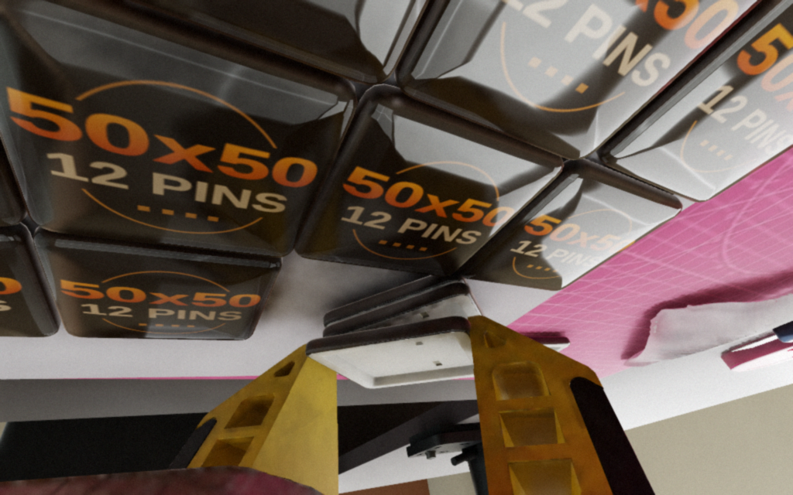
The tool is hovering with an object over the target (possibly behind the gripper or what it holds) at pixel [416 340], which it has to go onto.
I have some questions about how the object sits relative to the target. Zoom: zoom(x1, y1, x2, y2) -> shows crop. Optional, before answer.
zoom(160, 75, 580, 495)
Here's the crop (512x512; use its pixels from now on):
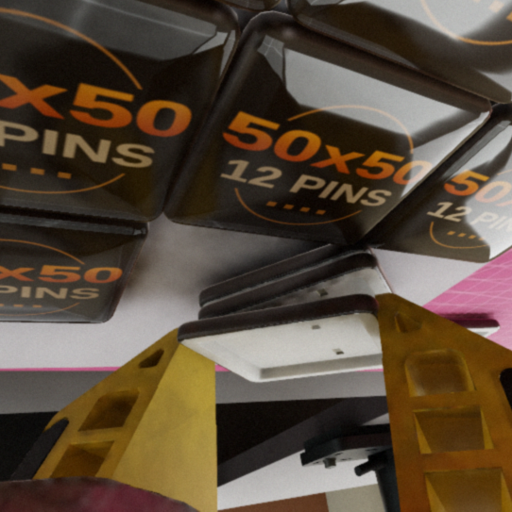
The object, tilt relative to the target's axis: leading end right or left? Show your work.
Leading end at (299, 331)
10 mm back along its center line: (301, 368)
If it were straight, that would be at (306, 367)
The difference has a component of 5.3 px left
At about 3.75 px/mm, that's 5.3 / 3.75 = 1.4 mm
Its tail end leans asin(1.4 / 10) = 8° that way, so its leading end points right
Answer: Right
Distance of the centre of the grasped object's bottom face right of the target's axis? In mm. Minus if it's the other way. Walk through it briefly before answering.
Leading end at (299, 331), target at (312, 323)
Gap along the axis ≈ 3.7 mm
Pushed straight on, it lands at (297, 319)
Its miss has a component of 13.9 px left
Scale that way ≈ 3.47 px/mm
Offset = 13.9 / 3.47 = 4.0 mm
Answer: -4.0
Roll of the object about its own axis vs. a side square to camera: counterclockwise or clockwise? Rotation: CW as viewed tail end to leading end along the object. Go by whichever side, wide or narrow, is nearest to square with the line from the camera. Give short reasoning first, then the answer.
Across its leading end, its midline runs from (223, 343) to (383, 319)
Square to the camera, that would run from (215, 335) to (384, 328)
So it's rolled about 17° counterclockwise
Answer: Counterclockwise
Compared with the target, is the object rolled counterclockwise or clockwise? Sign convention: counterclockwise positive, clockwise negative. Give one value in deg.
-2
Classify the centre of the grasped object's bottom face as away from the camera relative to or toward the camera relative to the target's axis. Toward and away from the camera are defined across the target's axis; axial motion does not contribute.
Toward
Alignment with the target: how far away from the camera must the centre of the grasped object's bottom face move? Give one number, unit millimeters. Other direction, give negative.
5.8
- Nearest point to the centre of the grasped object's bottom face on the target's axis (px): (315, 335)
